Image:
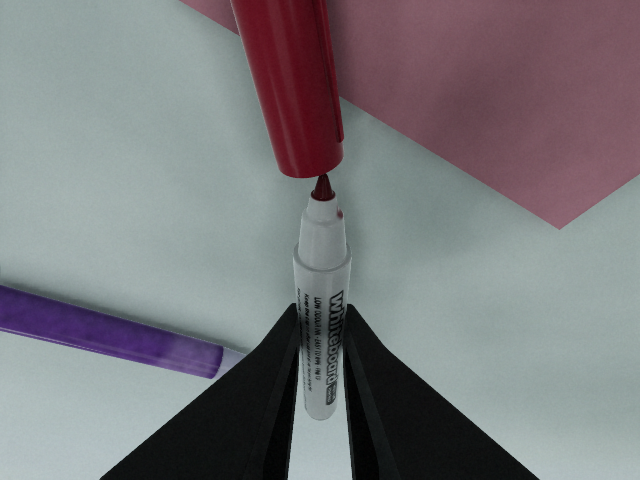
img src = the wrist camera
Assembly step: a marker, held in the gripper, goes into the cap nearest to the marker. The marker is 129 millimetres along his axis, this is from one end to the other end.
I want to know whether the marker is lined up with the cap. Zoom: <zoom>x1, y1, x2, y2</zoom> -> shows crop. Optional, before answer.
<zoom>230, 120, 390, 280</zoom>
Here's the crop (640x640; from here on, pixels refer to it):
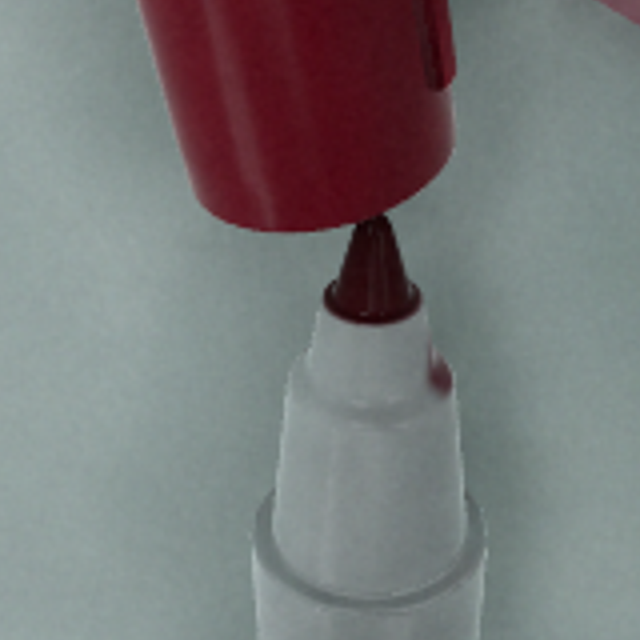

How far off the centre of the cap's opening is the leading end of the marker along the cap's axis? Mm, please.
2 mm

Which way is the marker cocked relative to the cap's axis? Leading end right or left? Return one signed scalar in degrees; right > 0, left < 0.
11

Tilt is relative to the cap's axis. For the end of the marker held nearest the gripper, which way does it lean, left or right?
left

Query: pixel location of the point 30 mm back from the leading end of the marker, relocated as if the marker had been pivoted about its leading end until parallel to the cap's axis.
[441, 552]

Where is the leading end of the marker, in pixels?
[373, 205]

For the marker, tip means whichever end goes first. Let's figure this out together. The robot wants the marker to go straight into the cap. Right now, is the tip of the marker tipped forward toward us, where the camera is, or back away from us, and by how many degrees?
Back away from us, 3 degrees.

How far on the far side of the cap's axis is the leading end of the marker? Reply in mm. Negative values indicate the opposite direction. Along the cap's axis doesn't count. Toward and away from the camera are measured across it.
-3

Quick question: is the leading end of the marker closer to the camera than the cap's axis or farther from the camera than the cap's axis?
Closer

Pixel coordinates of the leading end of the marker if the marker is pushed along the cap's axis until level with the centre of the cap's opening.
[368, 177]

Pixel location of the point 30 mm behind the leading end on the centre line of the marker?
[368, 577]

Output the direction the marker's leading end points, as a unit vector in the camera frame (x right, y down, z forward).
[0.01, -0.75, -0.66]

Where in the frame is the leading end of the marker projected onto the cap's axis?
[329, 182]
